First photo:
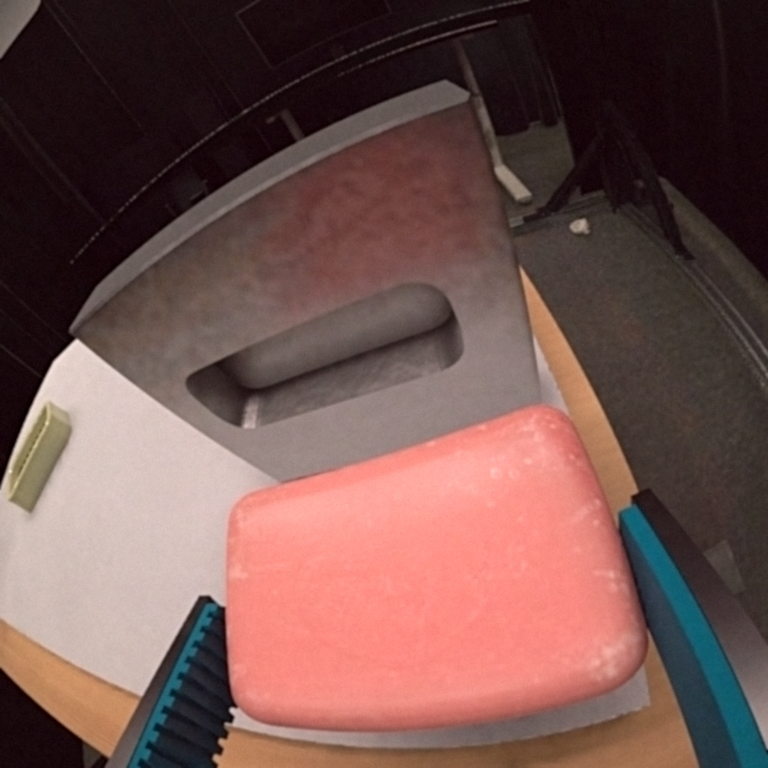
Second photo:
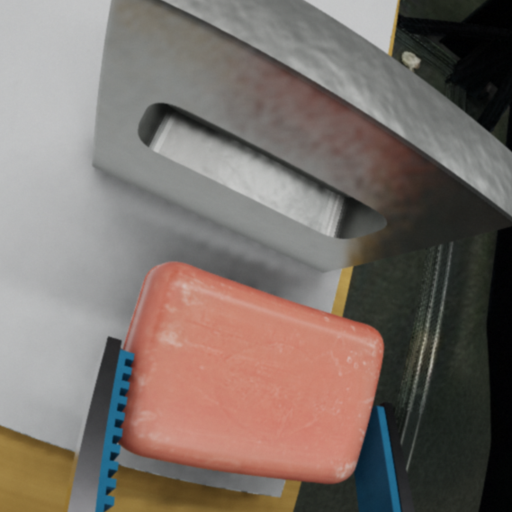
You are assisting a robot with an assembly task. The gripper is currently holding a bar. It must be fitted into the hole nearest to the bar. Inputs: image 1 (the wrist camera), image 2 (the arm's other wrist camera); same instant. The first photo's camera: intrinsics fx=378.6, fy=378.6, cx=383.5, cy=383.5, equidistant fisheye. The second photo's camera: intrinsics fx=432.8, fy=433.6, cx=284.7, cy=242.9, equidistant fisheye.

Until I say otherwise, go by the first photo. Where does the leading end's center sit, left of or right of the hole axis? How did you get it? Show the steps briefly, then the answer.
Leading end at (390, 469), hole at (312, 371)
Gap along the axis ≈ 30.7 mm
Pushed straight in, it lands at (383, 364)
Its miss has a component of 70.6 px right
Scale that way ≈ 3.7 px/mm
Offset = 70.6 / 3.7 = 19.1 mm
Answer: right
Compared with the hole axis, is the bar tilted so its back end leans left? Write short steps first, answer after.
Leading end at (390, 469)
50 mm back along its center line: (427, 701)
If it were straight, that would be at (407, 702)
The difference has a component of 19.2 px right
At about 5.42 px/mm, that's 19.2 / 5.42 = 3.5 mm
Its back end leans asin(3.5 / 50) = 4° that way, so its leading end points left
Answer: no
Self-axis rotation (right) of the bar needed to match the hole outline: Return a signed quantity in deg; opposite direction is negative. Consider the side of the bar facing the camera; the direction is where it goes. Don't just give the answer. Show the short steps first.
Across its leading end, its midline runs from (261, 504) to (547, 417)
Matched to the hole, that would run from (263, 505) to (547, 415)
So it's rolled about 2° right
Answer: -2
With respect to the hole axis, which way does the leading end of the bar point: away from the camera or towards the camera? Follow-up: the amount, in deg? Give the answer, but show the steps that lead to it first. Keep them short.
If it were straight, the bar would be seen about 65° from end-on
It's seen about 65° from end-on
Its back end leans 65 - 65 = 0°
Answer: 0°
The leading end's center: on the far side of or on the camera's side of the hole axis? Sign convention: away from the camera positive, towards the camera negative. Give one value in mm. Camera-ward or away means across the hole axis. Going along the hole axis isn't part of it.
-2.8
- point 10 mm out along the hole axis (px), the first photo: (310, 401)
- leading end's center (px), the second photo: (274, 297)
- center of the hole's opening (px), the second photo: (262, 179)
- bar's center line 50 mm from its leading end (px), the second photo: (234, 453)
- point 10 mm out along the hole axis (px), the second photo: (251, 208)
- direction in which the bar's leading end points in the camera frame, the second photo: [0.24, -0.93, 0.29]
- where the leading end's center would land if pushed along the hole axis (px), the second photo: (302, 210)
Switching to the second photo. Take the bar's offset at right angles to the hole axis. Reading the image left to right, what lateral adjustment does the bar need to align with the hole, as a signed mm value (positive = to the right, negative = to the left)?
-15.1 mm
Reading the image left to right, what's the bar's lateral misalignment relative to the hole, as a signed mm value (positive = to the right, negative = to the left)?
+15.1 mm
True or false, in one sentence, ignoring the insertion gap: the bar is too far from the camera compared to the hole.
True, it is too far from the camera.
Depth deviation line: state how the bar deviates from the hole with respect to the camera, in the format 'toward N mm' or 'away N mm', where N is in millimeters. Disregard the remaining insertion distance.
away 11.9 mm
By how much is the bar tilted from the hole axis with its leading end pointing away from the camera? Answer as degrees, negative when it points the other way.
-2
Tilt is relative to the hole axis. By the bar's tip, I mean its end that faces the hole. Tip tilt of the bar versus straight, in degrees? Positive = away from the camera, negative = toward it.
-2°
